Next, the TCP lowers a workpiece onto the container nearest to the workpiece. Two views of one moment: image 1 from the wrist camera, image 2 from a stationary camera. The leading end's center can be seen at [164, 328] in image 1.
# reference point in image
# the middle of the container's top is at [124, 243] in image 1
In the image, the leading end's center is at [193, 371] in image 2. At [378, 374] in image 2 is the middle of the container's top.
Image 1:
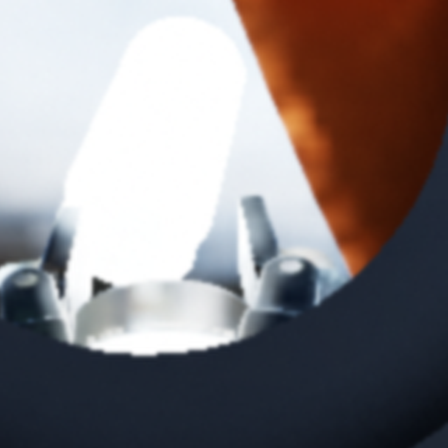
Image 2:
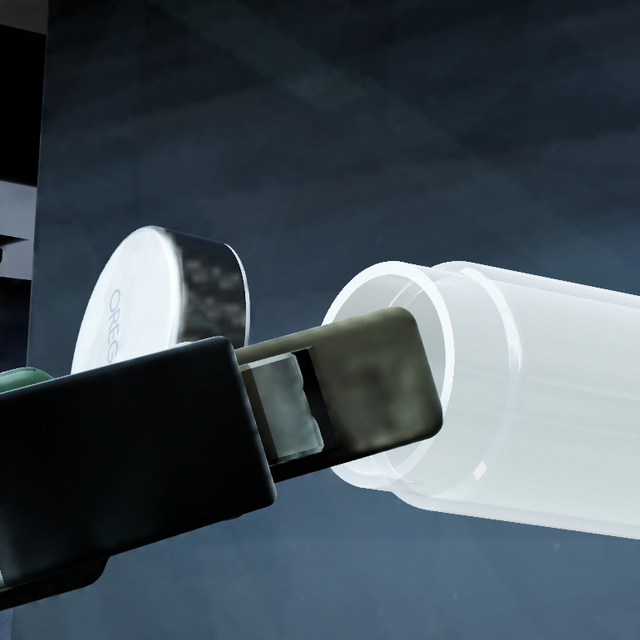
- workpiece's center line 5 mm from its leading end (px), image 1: [164, 346]
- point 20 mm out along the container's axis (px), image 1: [102, 301]
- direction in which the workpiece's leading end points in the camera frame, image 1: [0.01, -0.71, 0.70]
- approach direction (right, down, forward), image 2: [0.74, 0.13, 0.66]
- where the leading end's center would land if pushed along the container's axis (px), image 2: [313, 390]
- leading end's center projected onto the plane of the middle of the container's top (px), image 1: [187, 249]
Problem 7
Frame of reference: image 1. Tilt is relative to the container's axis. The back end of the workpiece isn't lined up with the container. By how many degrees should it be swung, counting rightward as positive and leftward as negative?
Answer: -15°
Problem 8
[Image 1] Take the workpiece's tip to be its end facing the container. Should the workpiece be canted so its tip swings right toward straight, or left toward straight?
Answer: Right
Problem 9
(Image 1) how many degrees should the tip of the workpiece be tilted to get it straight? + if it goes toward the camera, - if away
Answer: -2°
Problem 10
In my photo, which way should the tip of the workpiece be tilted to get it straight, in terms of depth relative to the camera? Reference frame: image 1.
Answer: Away from the camera
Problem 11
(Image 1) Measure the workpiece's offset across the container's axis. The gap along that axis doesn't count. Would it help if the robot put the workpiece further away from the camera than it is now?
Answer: Yes
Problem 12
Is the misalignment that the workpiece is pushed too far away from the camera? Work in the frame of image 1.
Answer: No
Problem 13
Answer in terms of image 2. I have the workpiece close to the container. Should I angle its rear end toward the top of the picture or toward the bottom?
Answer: Bottom
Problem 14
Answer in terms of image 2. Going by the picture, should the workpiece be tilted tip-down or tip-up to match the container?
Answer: tip-up
